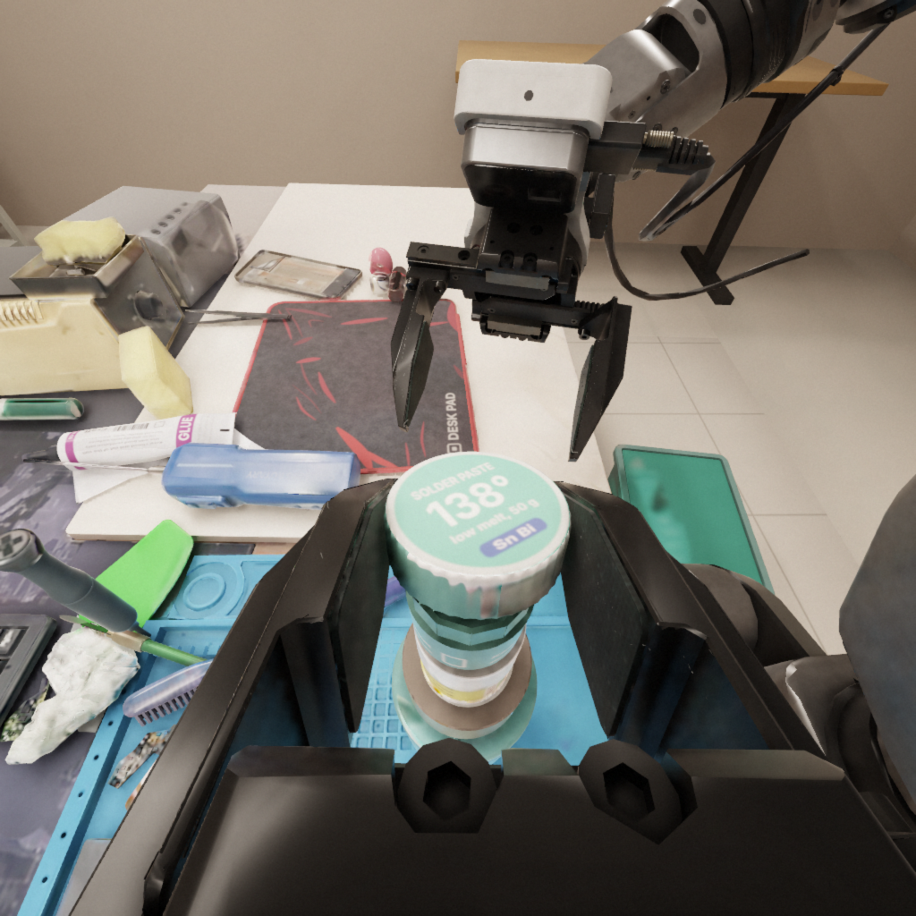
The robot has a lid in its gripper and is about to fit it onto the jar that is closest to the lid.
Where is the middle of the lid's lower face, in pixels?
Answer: (474, 544)
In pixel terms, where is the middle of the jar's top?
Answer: (472, 567)
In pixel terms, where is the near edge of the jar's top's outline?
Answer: (465, 634)
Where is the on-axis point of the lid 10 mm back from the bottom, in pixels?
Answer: (477, 510)
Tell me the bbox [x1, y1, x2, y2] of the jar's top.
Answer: [407, 511, 537, 634]
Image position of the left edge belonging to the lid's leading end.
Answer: (389, 535)
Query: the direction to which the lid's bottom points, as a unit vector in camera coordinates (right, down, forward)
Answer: [-0.03, 0.81, 0.58]
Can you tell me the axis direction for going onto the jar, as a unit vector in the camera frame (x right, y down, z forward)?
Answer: [-0.02, 0.63, 0.77]
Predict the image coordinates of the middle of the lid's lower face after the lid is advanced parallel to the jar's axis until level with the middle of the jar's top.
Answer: (471, 573)
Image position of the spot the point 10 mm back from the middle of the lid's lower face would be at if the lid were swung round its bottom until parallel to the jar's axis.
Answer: (477, 520)
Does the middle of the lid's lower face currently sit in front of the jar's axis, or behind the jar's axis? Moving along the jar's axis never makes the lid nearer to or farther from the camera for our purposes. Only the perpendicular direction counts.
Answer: in front
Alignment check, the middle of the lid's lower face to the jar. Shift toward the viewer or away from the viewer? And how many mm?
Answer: 2 mm away
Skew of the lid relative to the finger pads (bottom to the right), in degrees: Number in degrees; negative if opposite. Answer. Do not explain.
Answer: -1
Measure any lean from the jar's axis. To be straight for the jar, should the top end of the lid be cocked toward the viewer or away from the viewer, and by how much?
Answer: Toward the viewer, 15°
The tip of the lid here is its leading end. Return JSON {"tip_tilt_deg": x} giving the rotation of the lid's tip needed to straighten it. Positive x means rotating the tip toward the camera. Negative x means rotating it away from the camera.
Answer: {"tip_tilt_deg": -15}
